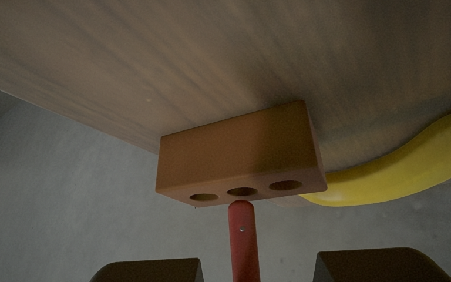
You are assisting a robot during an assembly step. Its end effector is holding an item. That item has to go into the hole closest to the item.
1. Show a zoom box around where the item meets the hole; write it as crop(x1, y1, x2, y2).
crop(170, 162, 290, 282)
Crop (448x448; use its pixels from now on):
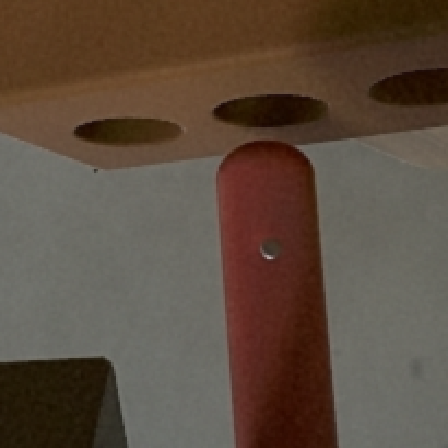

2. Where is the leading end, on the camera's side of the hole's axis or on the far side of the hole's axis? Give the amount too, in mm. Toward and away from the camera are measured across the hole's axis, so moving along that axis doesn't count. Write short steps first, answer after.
Leading end at (262, 143), hole at (270, 111)
Gap along the axis ≈ 5.1 mm
Pushed straight in, it lands at (260, 114)
Its miss has a component of 2.6 px away from the camera
Scale that way ≈ 1.56 px/mm
Offset = 2.6 / 1.56 = 1.7 mm
=> 1.7 mm to the far side
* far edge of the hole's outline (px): (271, 126)
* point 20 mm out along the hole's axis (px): (278, 232)
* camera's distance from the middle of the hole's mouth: 16.9 cm
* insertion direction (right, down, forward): [-0.04, -0.89, 0.45]
